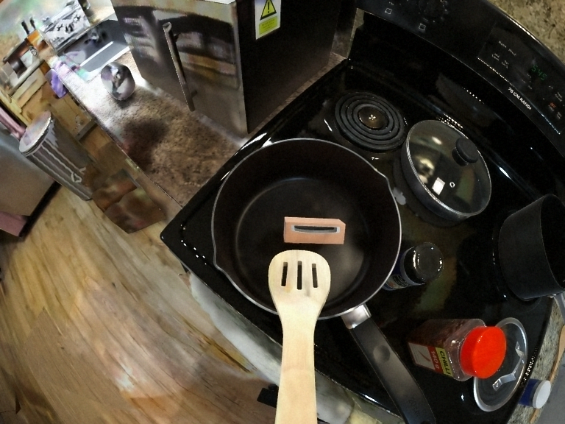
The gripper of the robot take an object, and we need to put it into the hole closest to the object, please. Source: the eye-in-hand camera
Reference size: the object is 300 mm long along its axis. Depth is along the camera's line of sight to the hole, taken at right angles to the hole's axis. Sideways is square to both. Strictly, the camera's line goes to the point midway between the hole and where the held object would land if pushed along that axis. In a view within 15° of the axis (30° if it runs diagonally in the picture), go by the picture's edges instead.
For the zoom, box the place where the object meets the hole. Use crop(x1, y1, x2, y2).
crop(200, 194, 430, 424)
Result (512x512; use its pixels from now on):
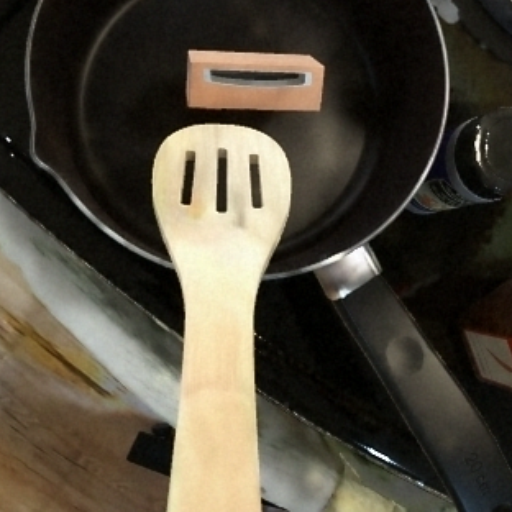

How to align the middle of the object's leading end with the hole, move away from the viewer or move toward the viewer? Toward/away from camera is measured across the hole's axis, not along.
toward

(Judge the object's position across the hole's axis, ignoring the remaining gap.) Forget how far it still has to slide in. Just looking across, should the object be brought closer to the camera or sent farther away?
closer

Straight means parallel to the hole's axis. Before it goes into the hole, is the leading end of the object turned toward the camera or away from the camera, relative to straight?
toward

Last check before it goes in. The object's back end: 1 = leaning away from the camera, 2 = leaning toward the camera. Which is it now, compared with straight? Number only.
1

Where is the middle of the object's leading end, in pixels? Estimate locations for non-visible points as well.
(222, 128)

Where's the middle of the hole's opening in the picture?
(258, 78)

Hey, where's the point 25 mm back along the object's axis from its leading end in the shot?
(222, 156)

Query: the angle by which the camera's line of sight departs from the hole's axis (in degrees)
16.0

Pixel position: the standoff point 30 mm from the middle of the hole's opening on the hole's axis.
(269, 94)

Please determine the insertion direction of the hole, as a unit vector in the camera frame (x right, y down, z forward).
[-0.03, -0.15, 0.99]

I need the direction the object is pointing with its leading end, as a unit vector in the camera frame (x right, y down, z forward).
[0.07, -0.35, 0.93]

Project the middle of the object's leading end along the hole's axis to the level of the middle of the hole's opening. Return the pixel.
(222, 126)

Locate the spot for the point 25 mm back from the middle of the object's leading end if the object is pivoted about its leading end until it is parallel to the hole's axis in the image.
(228, 146)
